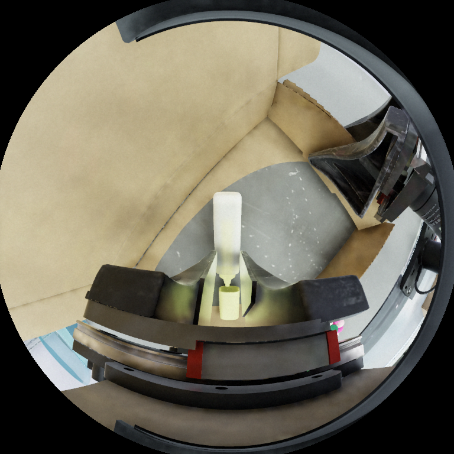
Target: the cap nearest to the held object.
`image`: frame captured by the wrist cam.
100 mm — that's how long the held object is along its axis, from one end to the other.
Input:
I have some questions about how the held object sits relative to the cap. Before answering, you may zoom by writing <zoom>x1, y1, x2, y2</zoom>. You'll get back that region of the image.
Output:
<zoom>180, 240, 280, 340</zoom>
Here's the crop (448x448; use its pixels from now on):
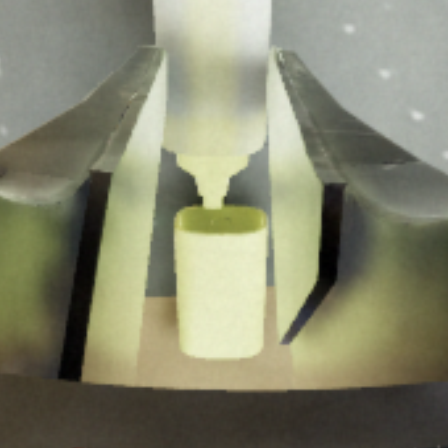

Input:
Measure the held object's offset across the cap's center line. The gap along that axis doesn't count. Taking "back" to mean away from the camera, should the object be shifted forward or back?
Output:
back

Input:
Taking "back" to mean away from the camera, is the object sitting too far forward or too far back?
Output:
too far forward

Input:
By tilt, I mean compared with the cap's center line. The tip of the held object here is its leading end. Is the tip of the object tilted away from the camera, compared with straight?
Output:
Yes

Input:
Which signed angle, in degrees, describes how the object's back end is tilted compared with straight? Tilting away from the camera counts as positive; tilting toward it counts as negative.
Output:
-16°

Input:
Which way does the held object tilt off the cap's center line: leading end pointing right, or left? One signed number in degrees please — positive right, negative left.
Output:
0
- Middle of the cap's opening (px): (221, 219)
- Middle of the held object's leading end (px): (212, 206)
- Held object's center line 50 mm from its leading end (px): (212, 31)
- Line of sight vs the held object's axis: 46°
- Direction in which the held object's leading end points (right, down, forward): [0.00, 0.92, 0.40]

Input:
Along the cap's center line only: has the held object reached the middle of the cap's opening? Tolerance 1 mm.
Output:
No
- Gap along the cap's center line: 7.1 mm
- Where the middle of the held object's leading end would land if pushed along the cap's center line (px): (212, 231)
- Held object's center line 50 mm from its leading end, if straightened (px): (211, 7)
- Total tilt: 16°
